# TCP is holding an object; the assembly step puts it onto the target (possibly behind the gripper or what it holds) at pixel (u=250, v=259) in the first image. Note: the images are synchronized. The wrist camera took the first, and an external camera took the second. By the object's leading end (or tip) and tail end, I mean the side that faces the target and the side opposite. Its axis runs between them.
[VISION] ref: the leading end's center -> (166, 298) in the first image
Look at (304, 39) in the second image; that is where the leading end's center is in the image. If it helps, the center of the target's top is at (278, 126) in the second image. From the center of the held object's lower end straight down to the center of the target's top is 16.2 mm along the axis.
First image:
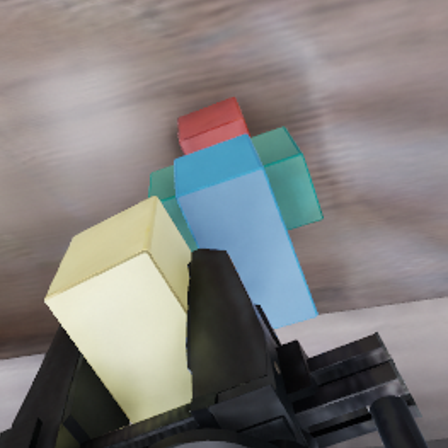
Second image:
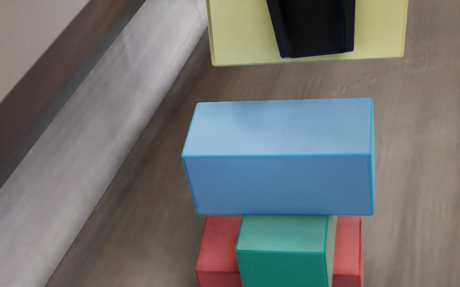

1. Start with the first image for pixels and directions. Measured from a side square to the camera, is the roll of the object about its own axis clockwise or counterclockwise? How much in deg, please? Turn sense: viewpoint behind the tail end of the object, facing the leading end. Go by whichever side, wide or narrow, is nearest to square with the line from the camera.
Counterclockwise, 33°

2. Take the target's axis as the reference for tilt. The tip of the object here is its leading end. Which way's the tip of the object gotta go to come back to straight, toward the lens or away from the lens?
Toward

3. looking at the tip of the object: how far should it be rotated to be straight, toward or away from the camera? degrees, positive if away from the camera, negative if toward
-5°

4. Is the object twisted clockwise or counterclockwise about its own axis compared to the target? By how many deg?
Counterclockwise, 8°

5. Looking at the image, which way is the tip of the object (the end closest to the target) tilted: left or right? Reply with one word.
right

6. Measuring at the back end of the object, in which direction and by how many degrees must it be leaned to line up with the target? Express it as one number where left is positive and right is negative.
-2°
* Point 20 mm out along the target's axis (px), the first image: (261, 304)
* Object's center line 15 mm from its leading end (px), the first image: (164, 334)
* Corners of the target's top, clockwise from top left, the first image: (173, 196), (264, 165), (320, 318), (238, 341)
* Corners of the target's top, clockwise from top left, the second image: (196, 101), (373, 96), (372, 154), (179, 156)
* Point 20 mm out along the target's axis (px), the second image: (270, 76)
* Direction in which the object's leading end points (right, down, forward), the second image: [0.07, 0.76, 0.65]
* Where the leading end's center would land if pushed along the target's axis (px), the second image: (308, 78)
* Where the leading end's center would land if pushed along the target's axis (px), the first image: (167, 263)
